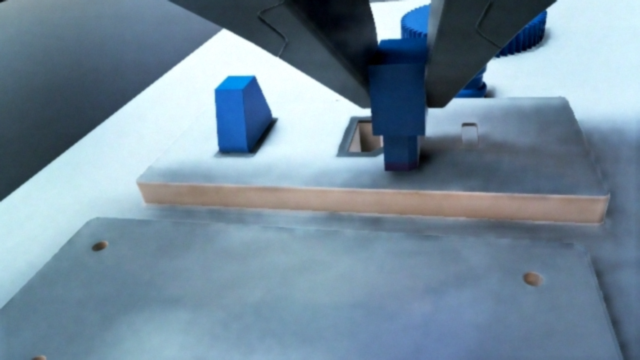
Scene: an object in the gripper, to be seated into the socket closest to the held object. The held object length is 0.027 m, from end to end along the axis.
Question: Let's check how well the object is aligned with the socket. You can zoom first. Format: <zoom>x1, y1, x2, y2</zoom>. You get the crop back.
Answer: <zoom>310, 0, 560, 250</zoom>
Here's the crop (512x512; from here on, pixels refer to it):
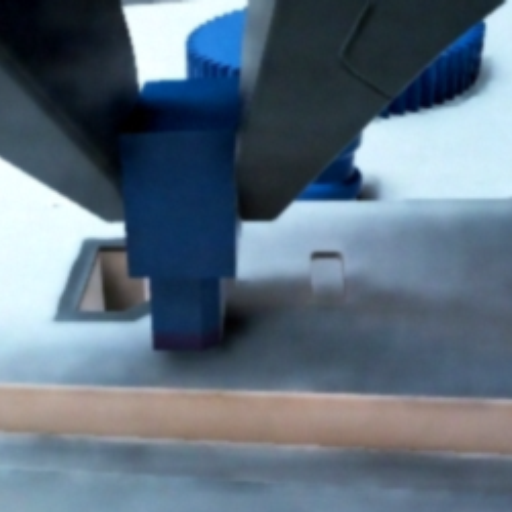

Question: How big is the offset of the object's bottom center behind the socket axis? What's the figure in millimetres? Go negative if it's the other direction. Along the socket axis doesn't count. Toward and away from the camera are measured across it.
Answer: -14.2

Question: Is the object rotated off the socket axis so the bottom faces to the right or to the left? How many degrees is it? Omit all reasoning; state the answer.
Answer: 0°

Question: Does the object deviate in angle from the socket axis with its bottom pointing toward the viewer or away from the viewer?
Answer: Toward

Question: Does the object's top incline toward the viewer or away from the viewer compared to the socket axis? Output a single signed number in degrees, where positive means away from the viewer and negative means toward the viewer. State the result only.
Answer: 4

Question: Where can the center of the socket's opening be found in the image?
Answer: (123, 277)

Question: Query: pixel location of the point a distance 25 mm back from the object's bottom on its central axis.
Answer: (186, 117)

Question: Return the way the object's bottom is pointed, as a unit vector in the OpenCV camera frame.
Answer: [0.12, 0.86, 0.50]

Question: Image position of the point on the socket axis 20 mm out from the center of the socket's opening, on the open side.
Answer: (112, 138)

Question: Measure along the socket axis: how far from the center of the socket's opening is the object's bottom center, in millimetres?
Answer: 1.4 mm

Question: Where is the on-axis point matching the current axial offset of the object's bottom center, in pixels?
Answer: (122, 268)

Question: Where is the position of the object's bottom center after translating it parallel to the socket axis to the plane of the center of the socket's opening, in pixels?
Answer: (192, 327)
